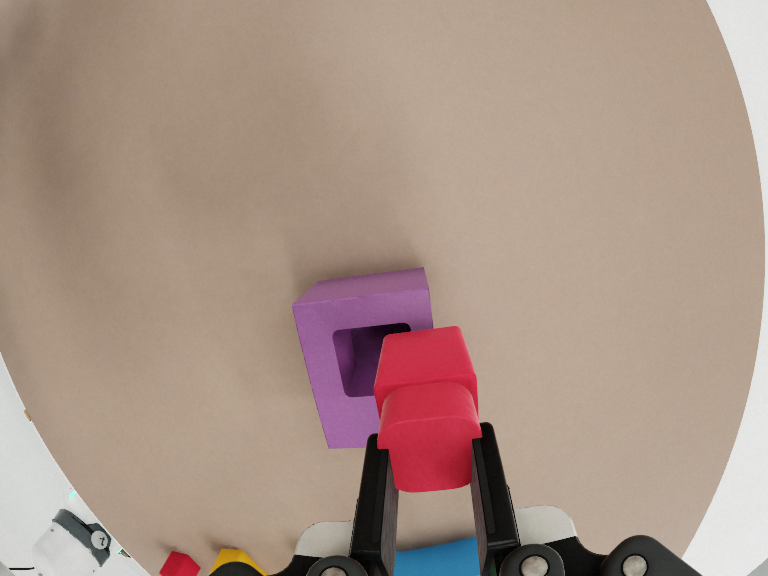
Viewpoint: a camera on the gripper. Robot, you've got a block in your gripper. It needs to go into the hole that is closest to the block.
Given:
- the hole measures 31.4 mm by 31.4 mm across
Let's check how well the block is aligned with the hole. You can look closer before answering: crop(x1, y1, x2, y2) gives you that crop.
crop(250, 220, 570, 540)
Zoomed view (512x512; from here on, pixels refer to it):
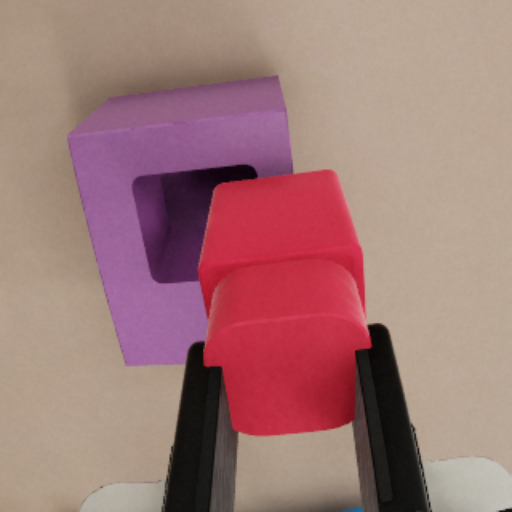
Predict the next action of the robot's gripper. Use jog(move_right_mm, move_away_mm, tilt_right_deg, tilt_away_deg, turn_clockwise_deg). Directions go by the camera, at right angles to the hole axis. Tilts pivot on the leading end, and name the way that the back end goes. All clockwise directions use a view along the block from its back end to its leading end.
jog(-20.2, 0.7, 1, 0, 1)
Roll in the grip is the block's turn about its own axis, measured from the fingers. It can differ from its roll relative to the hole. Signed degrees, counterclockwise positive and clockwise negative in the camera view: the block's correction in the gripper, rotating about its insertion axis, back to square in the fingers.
-2°
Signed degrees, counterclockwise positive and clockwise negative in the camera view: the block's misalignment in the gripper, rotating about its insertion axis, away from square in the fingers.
2°
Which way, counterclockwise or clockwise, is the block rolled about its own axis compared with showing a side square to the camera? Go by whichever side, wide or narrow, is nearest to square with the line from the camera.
counterclockwise
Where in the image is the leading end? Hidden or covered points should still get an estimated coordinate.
[282, 232]
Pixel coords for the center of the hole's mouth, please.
[201, 227]
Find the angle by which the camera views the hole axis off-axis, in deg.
27°
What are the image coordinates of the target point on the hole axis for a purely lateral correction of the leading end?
[200, 230]
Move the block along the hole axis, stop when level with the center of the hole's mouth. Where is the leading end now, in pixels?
[281, 229]
